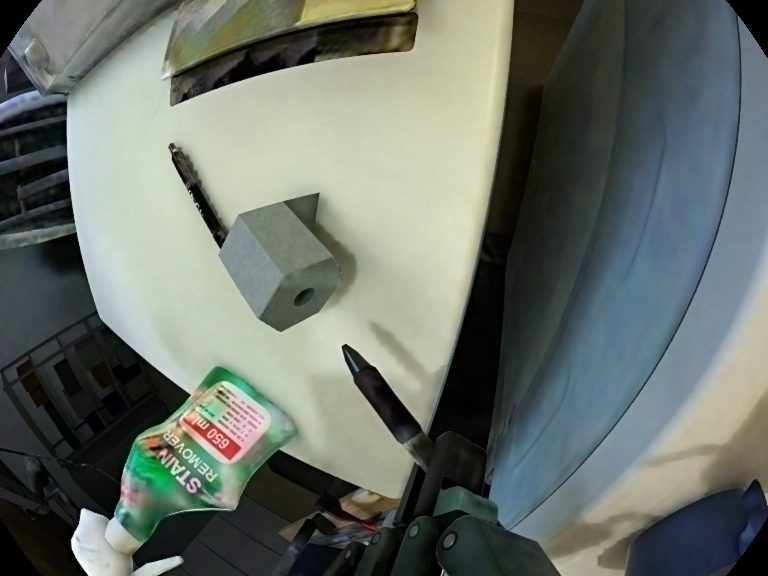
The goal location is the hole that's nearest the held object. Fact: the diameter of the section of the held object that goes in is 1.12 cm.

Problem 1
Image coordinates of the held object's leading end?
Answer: (343, 345)

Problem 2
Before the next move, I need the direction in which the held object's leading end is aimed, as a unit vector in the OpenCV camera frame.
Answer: [-0.58, -0.70, 0.41]

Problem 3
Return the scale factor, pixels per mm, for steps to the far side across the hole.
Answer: 1.0

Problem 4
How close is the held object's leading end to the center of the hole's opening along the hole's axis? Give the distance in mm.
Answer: 30.2 mm

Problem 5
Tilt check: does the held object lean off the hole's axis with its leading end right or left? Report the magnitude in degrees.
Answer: right, 5.4°

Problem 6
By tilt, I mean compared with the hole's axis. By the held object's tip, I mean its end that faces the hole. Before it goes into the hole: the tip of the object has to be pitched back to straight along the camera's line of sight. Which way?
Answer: Toward the lens
